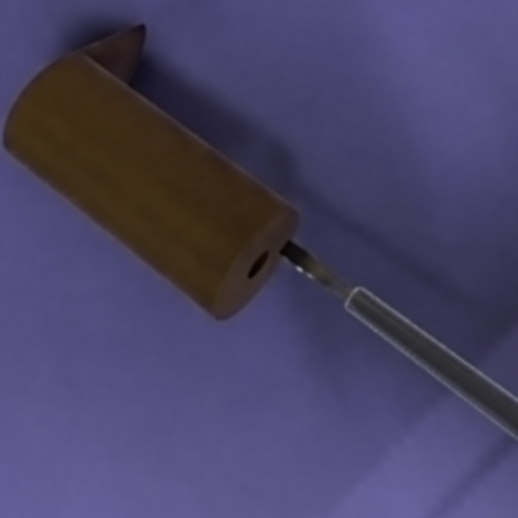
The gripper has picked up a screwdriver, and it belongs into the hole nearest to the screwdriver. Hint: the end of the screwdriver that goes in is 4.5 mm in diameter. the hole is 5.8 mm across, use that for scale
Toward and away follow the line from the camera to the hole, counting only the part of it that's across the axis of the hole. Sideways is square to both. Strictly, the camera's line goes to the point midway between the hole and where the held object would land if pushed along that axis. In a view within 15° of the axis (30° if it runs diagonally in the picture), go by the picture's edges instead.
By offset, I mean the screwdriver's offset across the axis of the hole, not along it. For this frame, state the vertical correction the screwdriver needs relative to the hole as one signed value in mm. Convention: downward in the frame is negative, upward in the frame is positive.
-5.0 mm

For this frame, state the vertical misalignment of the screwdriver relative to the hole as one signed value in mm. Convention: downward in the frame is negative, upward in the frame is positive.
+5.0 mm

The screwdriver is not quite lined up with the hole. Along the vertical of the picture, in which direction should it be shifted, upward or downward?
Downward
